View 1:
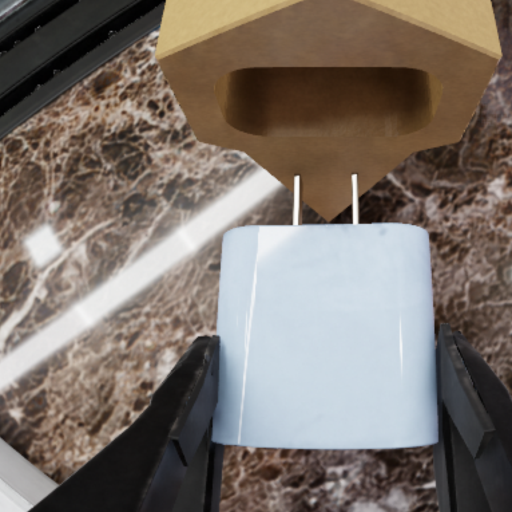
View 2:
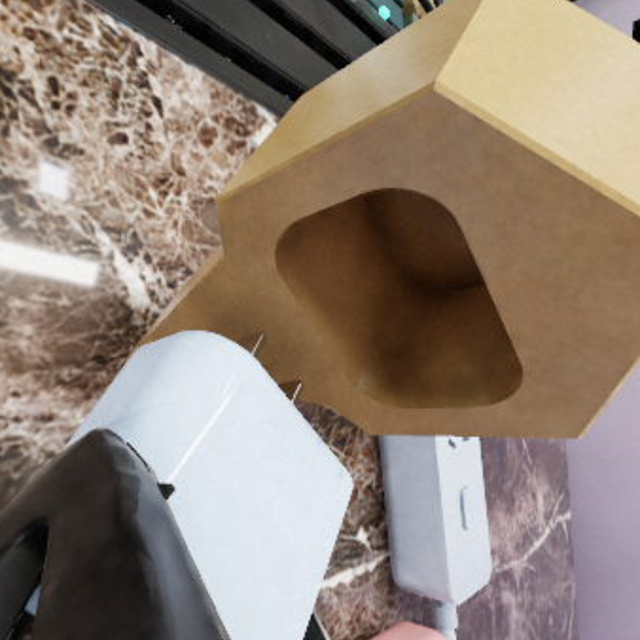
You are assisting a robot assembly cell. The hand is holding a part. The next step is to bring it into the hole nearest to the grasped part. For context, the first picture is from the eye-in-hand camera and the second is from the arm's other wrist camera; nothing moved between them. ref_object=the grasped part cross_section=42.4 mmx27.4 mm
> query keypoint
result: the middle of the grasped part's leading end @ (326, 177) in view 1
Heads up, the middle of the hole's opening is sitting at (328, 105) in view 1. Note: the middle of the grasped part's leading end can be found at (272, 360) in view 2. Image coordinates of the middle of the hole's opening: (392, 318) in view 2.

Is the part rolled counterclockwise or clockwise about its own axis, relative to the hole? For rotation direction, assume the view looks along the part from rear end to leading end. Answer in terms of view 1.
counterclockwise
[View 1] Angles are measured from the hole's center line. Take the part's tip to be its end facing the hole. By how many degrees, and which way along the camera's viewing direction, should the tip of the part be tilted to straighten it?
4° toward the camera
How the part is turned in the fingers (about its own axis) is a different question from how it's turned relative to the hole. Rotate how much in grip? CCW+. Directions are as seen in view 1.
-4°
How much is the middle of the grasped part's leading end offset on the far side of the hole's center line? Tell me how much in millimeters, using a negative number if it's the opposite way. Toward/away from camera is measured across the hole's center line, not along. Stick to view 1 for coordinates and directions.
+20.6
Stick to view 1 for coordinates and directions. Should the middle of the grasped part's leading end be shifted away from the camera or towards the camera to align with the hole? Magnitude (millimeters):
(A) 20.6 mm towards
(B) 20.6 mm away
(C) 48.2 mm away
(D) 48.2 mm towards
A
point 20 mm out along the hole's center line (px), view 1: (328, 203)
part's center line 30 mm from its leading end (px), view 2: (204, 494)
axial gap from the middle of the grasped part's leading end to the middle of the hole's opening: 7.0 mm
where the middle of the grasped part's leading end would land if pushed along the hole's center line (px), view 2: (287, 335)
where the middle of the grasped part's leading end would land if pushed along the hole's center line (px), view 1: (326, 148)
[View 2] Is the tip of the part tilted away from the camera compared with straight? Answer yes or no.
yes
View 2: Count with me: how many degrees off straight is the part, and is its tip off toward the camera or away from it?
3 degrees, away from the camera.
